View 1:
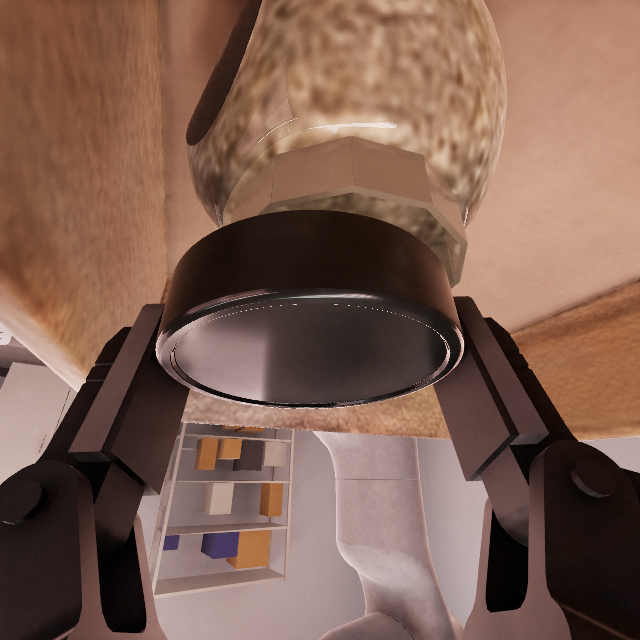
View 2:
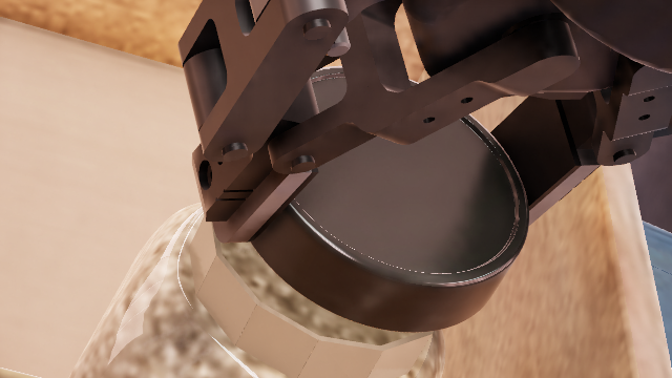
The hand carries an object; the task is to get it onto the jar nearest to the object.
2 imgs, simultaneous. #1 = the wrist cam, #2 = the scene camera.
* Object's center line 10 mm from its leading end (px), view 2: (384, 189)
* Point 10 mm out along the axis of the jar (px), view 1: (344, 316)
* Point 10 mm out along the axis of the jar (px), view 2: (348, 220)
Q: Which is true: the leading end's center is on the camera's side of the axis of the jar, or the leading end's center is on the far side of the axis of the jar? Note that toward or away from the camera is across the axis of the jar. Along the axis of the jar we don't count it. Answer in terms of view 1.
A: Far side
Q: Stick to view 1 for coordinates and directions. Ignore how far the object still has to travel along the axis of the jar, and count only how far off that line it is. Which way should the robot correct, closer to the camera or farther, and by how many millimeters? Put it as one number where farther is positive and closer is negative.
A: -2.9 mm
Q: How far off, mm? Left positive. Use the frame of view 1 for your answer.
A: 8.0 mm
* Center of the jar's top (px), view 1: (343, 281)
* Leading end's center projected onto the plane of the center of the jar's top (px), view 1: (312, 287)
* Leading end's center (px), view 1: (311, 310)
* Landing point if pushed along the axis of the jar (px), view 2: (356, 240)
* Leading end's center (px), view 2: (367, 219)
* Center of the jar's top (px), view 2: (331, 251)
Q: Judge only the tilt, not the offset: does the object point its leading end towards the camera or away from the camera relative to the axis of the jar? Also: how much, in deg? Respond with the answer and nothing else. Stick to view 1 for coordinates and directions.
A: 3.3 degrees away
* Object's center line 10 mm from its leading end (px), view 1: (311, 346)
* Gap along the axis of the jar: 0.70 cm
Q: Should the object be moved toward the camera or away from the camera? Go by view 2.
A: toward the camera
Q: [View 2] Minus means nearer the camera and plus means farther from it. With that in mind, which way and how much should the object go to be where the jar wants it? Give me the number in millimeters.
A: -7.7 mm
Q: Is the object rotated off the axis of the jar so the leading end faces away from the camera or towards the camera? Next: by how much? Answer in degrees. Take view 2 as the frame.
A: 3.8 degrees away
